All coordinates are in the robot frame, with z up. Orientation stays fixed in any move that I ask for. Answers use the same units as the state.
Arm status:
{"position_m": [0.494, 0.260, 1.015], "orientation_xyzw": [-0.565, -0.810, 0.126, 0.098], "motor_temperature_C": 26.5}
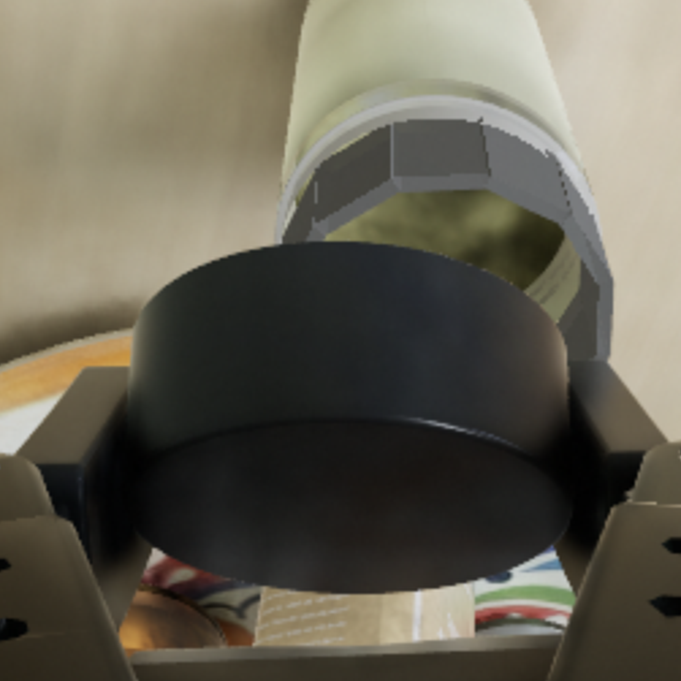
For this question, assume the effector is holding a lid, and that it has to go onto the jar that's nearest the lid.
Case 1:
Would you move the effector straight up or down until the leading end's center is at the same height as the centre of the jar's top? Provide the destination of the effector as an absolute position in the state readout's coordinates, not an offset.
[0.494, 0.260, 1.000]
